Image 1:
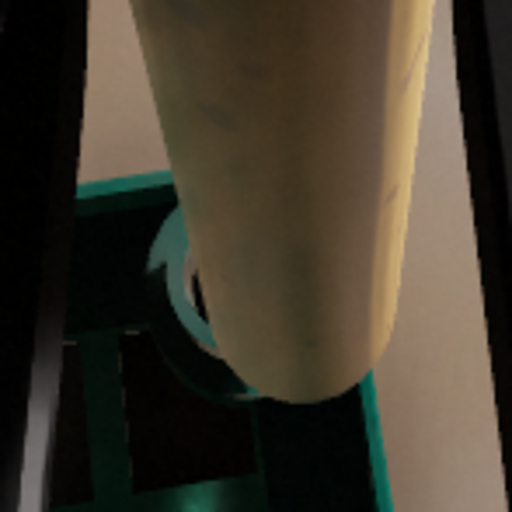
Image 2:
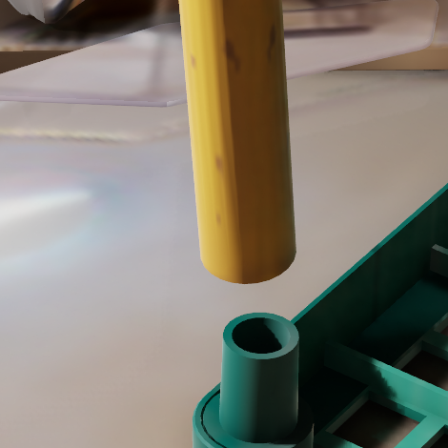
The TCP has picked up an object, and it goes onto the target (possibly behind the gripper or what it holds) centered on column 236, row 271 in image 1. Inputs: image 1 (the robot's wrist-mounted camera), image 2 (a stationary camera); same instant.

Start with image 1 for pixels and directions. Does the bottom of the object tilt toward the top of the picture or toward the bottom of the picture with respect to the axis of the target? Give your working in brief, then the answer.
Bottom at (301, 296)
50 mm back along its center line: (294, 184)
If it were straight, that would be at (299, 260)
The difference has a component of 76.4 px toward the top of the picture
At about 13.09 px/mm, that's 76.4 / 13.09 = 5.8 mm
Its rear end leans asin(5.8 / 50) = 7° that way, so its bottom points toward the bottom of the picture
Answer: down

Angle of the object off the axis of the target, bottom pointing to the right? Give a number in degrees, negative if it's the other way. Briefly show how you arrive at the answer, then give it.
Bottom at (301, 296)
50 mm back along its center line: (294, 184)
If it were straight, that would be at (299, 260)
The difference has a component of 5.2 px to the left
At about 11.87 px/mm, that's 5.2 / 11.87 = 0.4 mm
Its rear end leans asin(0.4 / 50) = 0° that way
Answer: 0

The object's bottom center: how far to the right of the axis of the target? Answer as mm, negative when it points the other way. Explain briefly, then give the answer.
Bottom at (301, 296), target at (236, 271)
Gap along the axis ≈ 16.0 mm
Pushed straight on, it lands at (301, 304)
Its miss has a component of 64.4 px to the right
Scale that way ≈ 9.12 px/mm
Offset = 64.4 / 9.12 = 7.1 mm
Answer: 7.1

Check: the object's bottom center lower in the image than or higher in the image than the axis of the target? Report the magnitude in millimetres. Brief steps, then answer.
Bottom at (301, 296), target at (236, 271)
Gap along the axis ≈ 16.0 mm
Pushed straight on, it lands at (301, 304)
Its miss has a component of 32.9 px toward the bottom of the picture
Scale that way ≈ 10.19 px/mm
Offset = 32.9 / 10.19 = 3.2 mm
Answer: lower, 3.2 mm

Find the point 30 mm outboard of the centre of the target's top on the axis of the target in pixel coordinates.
(228, 251)

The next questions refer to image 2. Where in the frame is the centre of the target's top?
(261, 335)

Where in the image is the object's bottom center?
(248, 251)

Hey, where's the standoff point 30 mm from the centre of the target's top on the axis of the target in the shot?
(264, 216)

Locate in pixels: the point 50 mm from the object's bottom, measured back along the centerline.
(234, 58)

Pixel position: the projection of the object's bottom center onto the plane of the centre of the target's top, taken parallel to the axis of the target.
(246, 313)

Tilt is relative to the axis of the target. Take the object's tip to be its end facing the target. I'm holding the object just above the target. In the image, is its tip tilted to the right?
Yes

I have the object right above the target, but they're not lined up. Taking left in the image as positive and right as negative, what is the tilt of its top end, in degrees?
4°
